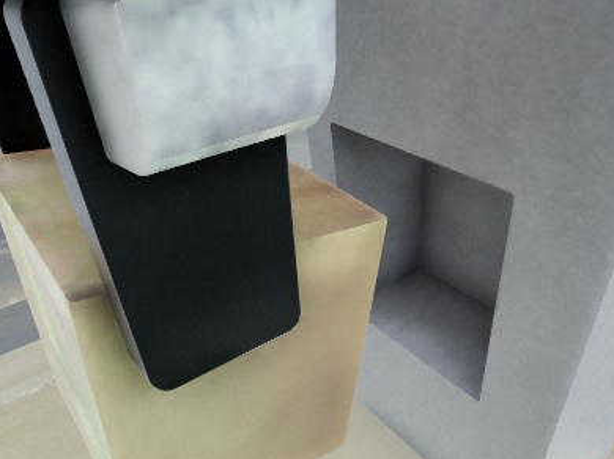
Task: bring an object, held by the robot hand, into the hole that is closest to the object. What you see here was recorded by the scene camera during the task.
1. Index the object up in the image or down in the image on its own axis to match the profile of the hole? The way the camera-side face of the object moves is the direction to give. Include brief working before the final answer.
Across its leading end, its midline runs from (285, 380) to (299, 163)
Matched to the hole, that would run from (288, 383) to (295, 160)
So it's rolled about 3° down in the image
Final answer: Up
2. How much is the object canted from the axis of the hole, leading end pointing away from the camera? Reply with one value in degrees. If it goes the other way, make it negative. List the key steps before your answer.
If it were straight, the object would be seen about 68° from end-on
It's seen about 60° from end-on
Its tail end leans 68 - 60 = 8° towards the camera, so its leading end points away from the camera
Final answer: 8
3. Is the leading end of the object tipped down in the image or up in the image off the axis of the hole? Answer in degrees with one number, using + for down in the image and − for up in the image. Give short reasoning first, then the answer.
Leading end at (291, 289)
30 mm back along its center line: (154, 333)
If it were straight, that would be at (162, 360)
The difference has a component of 26.9 px up in the image
At about 5.47 px/mm, that's 26.9 / 5.47 = 4.9 mm
Its tail end leans asin(4.9 / 30) = 9° that way, so its leading end points down in the image
Final answer: 9
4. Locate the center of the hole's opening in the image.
(407, 267)
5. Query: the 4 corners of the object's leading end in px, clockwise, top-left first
(232, 123), (391, 217), (346, 445), (236, 329)
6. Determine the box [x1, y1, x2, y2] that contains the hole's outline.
[330, 121, 514, 402]
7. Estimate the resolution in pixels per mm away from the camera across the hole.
2.5
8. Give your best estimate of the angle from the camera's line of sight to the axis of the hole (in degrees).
56
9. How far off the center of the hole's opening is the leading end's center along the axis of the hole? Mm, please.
27.5 mm
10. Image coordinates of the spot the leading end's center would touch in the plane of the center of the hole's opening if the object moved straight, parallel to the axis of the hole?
(391, 234)
